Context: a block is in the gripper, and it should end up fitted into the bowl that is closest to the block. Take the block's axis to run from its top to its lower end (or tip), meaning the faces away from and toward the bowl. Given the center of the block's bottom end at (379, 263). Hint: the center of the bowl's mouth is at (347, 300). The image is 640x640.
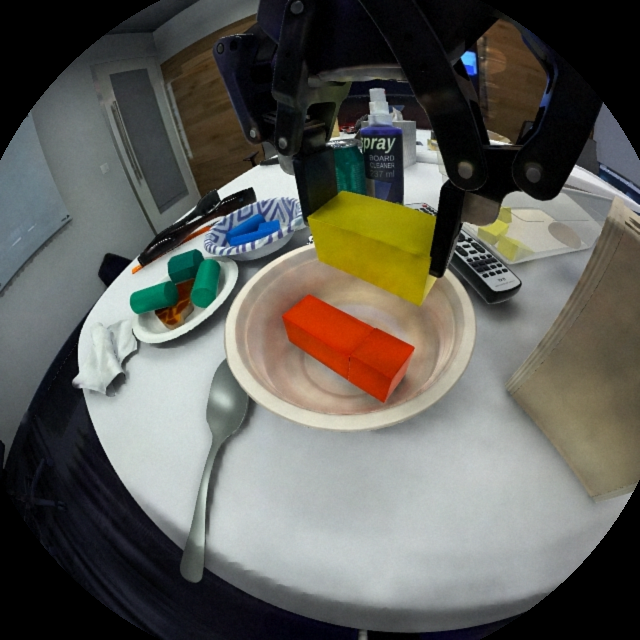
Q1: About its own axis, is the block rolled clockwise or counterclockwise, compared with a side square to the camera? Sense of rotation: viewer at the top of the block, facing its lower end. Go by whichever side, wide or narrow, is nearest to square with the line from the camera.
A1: clockwise

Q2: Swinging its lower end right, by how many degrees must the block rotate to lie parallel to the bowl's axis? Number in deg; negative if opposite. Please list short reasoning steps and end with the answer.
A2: Lower end at (379, 263)
20 mm back along its center line: (379, 232)
If it were straight, that would be at (379, 229)
The difference has a component of 1.2 px left
At about 2.13 px/mm, that's 1.2 / 2.13 = 0.6 mm
Its top leans asin(0.6 / 20) = 2° that way, so its lower end points right
Answer: -2

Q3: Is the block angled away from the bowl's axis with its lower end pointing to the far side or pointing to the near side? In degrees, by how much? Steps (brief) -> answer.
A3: If it were straight, the block would be seen about 55° from end-on
It's seen about 46° from end-on
Its top leans 55 - 46 = 9° to the near side, so its lower end points to the far side
Answer: far side, 9°

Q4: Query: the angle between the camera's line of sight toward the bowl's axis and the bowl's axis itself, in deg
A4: 46°

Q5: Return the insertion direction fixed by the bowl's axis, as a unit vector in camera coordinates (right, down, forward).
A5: [0.14, 0.67, 0.73]

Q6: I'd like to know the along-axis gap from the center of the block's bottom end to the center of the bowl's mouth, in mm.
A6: 26.9 mm

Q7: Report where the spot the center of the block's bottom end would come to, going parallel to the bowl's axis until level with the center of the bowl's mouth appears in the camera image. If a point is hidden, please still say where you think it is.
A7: (378, 301)
